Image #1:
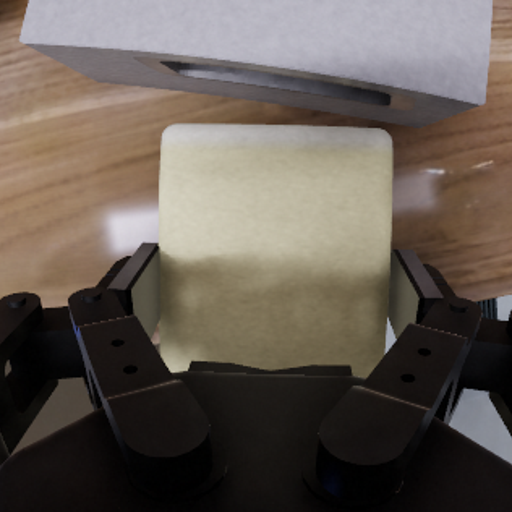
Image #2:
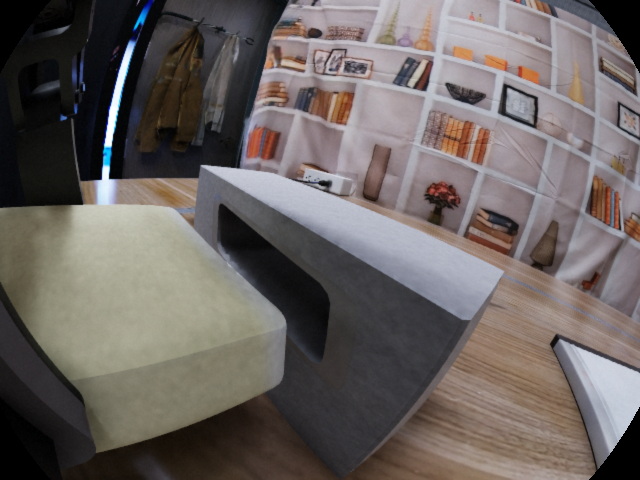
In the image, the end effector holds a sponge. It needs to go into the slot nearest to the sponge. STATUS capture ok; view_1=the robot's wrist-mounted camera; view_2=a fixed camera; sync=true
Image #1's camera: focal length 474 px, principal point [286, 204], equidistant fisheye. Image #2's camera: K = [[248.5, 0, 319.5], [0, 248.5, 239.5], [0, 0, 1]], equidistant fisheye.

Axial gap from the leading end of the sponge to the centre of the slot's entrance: 15 mm
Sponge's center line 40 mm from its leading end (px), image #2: [72, 281]
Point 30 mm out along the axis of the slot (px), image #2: [159, 270]
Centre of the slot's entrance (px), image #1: [279, 82]
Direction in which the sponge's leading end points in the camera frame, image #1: [0.02, -1.00, 0.02]
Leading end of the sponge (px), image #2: [212, 270]

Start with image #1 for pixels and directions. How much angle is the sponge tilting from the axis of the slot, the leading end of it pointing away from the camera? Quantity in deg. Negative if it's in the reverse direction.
4

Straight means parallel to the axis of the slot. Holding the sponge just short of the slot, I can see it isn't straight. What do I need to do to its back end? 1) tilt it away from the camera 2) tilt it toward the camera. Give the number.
1

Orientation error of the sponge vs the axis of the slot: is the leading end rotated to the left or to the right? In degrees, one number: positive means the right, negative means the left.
-7

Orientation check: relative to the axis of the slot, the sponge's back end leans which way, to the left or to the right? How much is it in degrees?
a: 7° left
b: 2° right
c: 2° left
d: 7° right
d
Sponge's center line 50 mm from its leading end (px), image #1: [277, 283]
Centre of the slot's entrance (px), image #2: [252, 262]
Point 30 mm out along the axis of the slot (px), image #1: [264, 172]
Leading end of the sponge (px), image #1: [281, 127]

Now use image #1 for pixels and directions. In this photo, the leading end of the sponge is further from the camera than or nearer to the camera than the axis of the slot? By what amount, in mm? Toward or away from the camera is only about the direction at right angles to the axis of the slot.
Nearer, 1 mm
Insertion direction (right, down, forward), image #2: [0.74, -0.03, 0.67]
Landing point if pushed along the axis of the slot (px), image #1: [288, 83]
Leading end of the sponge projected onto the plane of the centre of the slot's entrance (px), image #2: [256, 265]
